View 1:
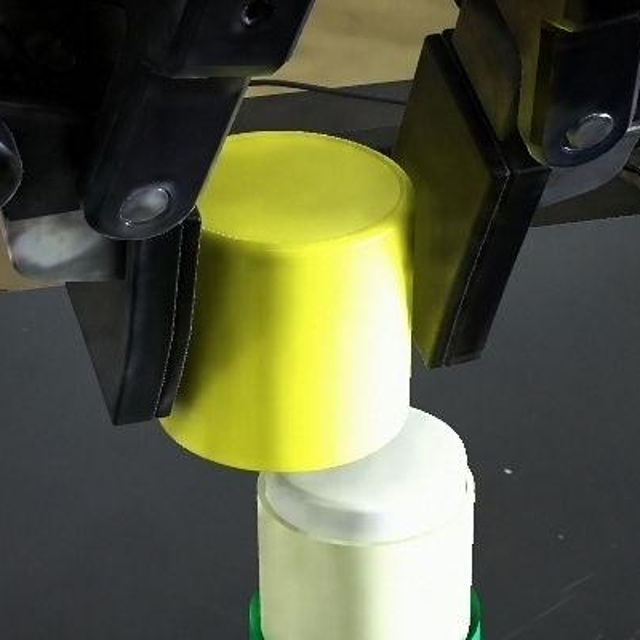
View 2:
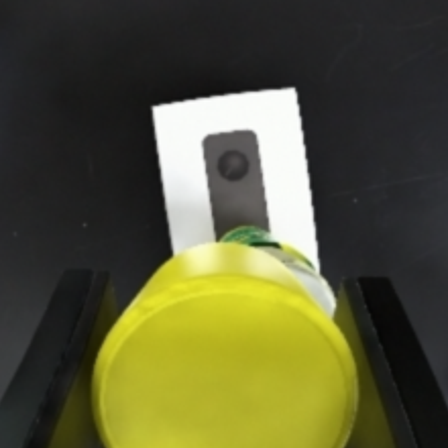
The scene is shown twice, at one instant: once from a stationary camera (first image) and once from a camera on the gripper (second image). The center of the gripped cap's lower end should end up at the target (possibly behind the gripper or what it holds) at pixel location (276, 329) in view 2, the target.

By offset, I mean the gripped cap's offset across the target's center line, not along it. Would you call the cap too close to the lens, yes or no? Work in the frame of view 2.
Yes
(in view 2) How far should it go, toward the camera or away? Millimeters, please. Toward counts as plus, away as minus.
-4.1 mm
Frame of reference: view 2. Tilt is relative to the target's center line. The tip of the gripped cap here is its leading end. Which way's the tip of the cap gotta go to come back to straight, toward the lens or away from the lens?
Away
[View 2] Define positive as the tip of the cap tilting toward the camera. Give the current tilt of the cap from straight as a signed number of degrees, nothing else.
2
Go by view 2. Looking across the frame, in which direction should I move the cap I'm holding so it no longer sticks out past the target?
To the right.
